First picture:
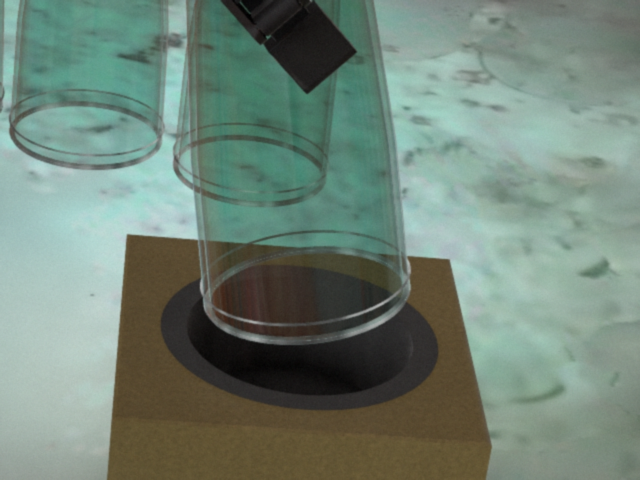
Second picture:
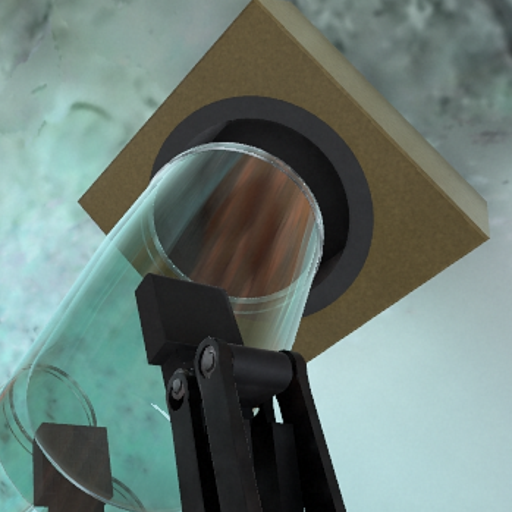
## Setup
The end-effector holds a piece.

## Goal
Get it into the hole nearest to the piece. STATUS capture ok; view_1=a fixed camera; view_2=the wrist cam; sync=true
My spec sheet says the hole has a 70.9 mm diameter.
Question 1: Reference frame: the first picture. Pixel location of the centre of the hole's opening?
(300, 333)
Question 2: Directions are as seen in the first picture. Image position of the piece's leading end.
(307, 296)
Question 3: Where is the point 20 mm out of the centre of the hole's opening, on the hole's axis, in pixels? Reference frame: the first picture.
(307, 277)
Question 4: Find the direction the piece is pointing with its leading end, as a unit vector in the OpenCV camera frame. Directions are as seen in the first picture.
[0.08, 0.90, 0.42]
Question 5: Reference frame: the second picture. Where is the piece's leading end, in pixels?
(231, 226)
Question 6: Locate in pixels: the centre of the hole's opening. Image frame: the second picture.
(251, 213)
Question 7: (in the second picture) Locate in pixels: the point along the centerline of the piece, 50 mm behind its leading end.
(188, 305)
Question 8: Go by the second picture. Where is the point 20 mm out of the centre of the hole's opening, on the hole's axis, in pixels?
(232, 229)
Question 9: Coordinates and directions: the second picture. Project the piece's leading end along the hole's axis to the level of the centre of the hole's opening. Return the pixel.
(242, 217)
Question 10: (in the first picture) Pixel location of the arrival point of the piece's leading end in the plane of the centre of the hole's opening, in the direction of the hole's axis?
(303, 327)
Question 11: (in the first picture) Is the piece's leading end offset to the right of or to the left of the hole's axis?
right
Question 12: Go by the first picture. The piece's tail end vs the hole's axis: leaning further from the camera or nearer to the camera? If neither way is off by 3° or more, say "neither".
neither
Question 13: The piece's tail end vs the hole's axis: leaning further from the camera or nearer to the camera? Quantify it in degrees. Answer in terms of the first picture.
further, 2°
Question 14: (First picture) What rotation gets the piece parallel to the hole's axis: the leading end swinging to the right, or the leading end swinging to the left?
left
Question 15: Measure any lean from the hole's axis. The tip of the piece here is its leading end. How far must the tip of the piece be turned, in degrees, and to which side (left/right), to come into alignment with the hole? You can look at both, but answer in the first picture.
11 degrees, left
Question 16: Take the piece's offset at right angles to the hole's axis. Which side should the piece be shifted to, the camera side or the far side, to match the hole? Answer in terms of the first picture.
The camera side, 3.9 mm.
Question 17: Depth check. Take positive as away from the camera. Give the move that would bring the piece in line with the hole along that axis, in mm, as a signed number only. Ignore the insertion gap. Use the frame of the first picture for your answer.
-3.9
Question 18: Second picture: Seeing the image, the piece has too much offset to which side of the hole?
The left
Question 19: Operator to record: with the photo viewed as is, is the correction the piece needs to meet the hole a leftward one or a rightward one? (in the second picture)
Rightward
